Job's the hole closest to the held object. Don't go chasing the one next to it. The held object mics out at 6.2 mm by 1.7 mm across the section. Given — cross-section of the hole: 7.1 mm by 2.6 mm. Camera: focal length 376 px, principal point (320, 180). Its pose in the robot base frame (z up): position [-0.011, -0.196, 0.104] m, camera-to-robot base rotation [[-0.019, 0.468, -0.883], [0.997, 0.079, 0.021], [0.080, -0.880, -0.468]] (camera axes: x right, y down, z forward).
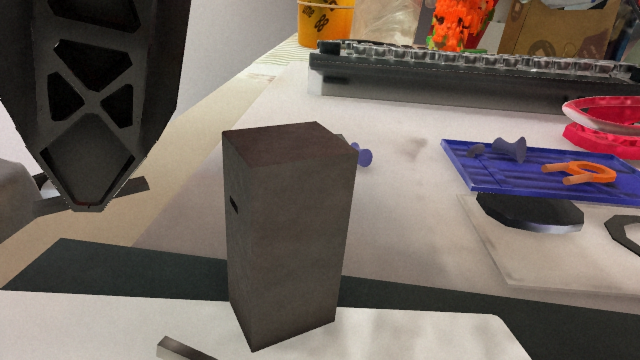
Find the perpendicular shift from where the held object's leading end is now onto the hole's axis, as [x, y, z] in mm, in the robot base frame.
[2.3, 1.3, -9.4]
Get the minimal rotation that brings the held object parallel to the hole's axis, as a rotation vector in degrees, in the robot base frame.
[-5, -3, -1]
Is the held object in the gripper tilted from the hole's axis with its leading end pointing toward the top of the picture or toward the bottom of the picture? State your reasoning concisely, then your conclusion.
Leading end at (147, 182)
20 mm back along its center line: (51, 205)
If it were straight, that would be at (49, 197)
The difference has a component of 8.4 px toward the bottom of the picture
At about 4.52 px/mm, that's 8.4 / 4.52 = 1.9 mm
Its tail end leans asin(1.9 / 20) = 5° that way, so its leading end points toward the top of the picture
So: up
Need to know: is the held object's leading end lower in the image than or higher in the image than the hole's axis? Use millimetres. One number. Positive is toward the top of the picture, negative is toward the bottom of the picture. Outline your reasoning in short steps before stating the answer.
Leading end at (147, 182), hole at (233, 204)
Gap along the axis ≈ 20.5 mm
Pushed straight in, it lands at (229, 169)
Its miss has a component of 34.6 px toward the top of the picture
Scale that way ≈ 3.66 px/mm
Offset = 34.6 / 3.66 = 9.5 mm
So: +9.5
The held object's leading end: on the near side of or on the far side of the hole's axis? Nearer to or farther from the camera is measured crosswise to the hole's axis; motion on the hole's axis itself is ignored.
near side
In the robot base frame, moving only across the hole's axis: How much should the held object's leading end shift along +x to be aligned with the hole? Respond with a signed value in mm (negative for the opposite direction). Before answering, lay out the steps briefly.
Move toward the bottom of the picture ≈ 9.5 mm, along [0.44, 0.25, -0.86]
Move to the far side ≈ 2.5 mm, along [-0.75, -0.43, -0.51]
x: 9.5 × 0.44 + 2.5 × -0.75 = 2.3 mm
So: +2.3
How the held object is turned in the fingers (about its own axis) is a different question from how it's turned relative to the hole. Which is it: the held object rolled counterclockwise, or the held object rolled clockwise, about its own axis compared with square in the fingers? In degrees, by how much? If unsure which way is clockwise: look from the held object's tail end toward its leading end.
counterclockwise, 6°
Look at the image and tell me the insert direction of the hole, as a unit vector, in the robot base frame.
[-0.50, 0.87, 0.00]
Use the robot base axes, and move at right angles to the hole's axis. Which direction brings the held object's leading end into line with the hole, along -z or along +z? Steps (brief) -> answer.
Move toward the bottom of the picture ≈ 9.5 mm, along [0.44, 0.25, -0.86]
Move to the far side ≈ 2.5 mm, along [-0.75, -0.43, -0.51]
z: 9.5 × -0.86 + 2.5 × -0.51 = -9.4 mm
So: -z
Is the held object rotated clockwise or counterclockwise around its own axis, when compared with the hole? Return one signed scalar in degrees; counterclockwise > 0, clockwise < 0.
+7
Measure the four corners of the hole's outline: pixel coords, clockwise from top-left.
(229, 194), (237, 206), (237, 214), (229, 201)
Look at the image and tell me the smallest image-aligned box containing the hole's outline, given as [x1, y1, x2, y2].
[229, 194, 237, 214]
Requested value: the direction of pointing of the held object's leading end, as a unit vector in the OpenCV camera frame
[0.87, -0.26, 0.43]
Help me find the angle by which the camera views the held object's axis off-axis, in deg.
88°
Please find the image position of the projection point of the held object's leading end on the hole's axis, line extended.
(153, 219)
